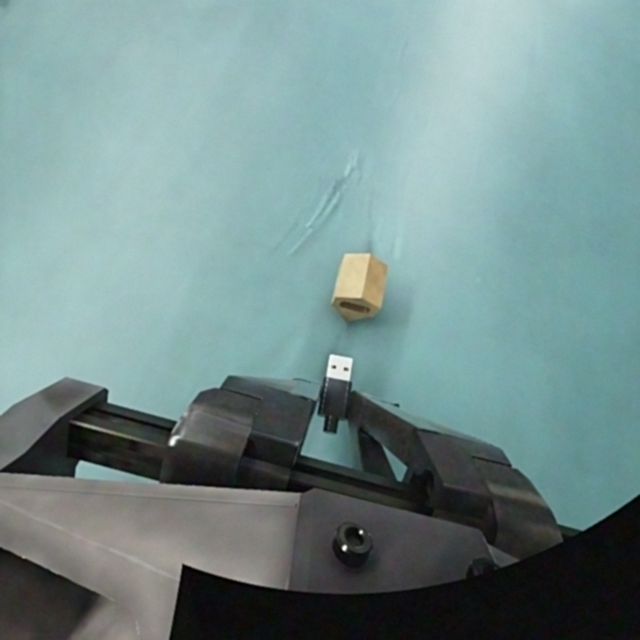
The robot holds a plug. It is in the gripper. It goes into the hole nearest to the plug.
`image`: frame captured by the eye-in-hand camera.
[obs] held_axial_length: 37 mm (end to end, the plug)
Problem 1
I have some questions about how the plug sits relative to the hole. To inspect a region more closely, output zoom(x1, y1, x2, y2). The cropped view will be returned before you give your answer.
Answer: zoom(220, 230, 460, 470)
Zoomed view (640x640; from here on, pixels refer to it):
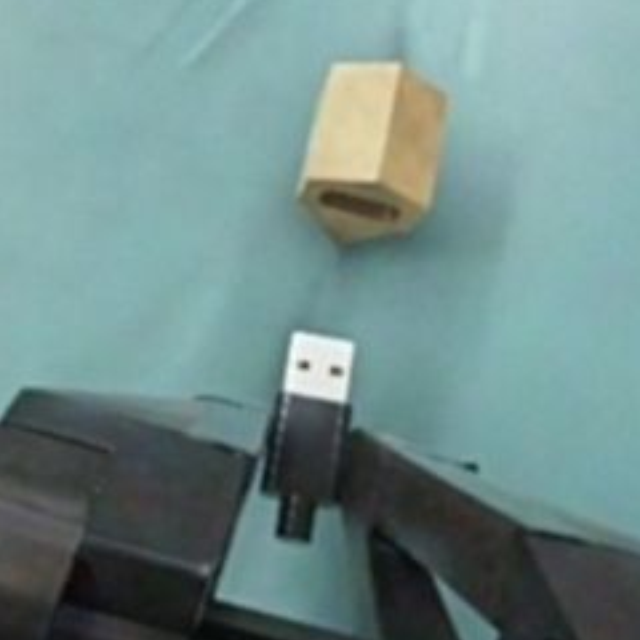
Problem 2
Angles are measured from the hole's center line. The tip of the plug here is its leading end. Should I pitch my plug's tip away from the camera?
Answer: No.
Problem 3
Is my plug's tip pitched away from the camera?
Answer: Yes.
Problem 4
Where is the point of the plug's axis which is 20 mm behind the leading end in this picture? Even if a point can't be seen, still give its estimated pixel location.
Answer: x=307, y=445
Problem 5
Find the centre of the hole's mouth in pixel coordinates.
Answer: x=359, y=206
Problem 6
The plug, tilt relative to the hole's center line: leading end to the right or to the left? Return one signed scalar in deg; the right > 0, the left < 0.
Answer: -3
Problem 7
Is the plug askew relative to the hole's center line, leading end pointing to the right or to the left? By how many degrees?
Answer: 3 degrees left
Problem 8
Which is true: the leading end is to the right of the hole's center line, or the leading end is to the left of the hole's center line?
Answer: left
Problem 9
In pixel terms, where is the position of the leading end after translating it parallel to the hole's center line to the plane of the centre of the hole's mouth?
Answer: x=354, y=194
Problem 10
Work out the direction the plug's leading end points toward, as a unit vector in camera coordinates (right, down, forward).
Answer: [0.17, -0.86, 0.48]
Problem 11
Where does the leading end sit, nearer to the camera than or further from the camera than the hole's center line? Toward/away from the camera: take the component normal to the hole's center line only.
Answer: nearer
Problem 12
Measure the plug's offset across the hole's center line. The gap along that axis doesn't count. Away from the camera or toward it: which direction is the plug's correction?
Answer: Away from the camera.
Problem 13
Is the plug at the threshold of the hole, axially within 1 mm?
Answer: no
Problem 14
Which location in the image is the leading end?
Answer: x=323, y=343
